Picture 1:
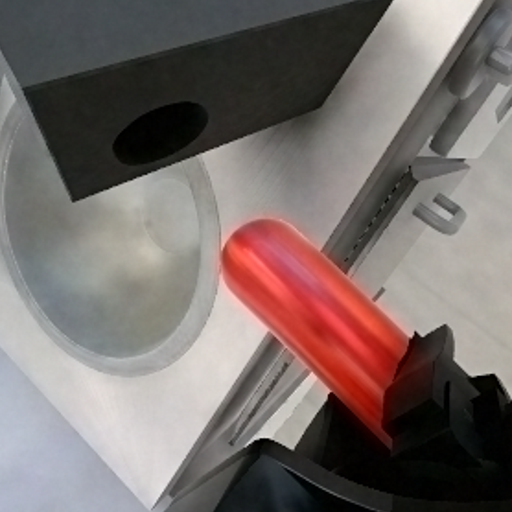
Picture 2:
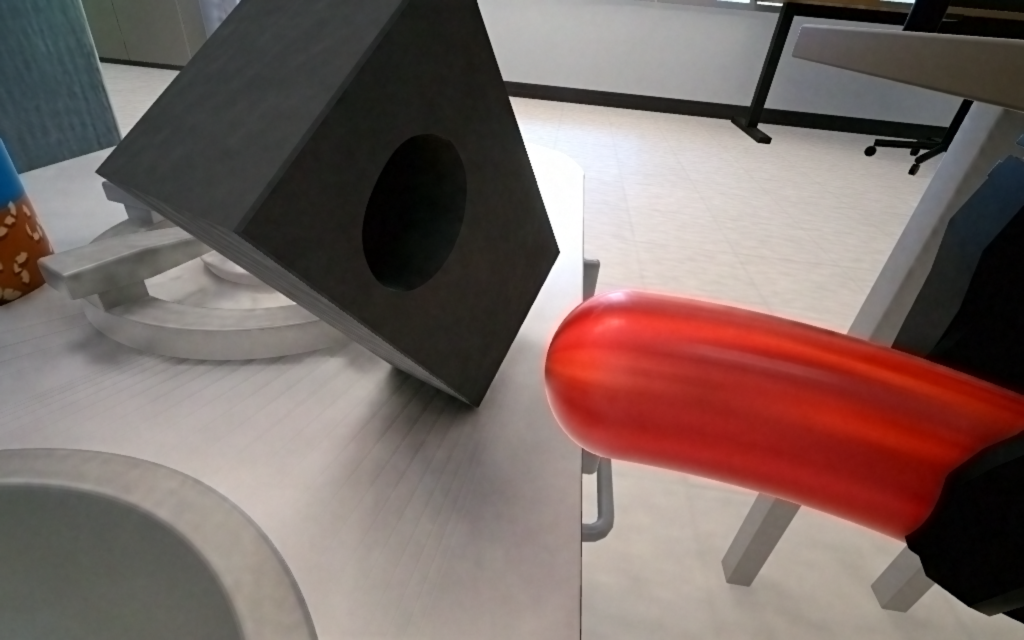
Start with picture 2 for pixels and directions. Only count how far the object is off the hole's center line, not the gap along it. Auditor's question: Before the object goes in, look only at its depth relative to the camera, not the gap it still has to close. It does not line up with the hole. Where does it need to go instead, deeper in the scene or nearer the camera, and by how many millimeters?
Nearer the camera, 3 mm

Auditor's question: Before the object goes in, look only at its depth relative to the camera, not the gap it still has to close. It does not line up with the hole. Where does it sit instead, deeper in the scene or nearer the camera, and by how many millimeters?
Deeper in the scene, 3 mm

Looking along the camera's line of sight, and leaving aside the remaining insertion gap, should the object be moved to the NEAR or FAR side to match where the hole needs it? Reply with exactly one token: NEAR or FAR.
NEAR

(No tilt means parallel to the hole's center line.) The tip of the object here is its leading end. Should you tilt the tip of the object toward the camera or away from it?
away

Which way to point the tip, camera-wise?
Away from the camera.

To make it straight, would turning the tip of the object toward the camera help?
No

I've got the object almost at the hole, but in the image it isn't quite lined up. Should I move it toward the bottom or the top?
top

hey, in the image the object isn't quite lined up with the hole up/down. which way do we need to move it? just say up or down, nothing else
up

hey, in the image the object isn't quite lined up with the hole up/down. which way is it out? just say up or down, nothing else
down
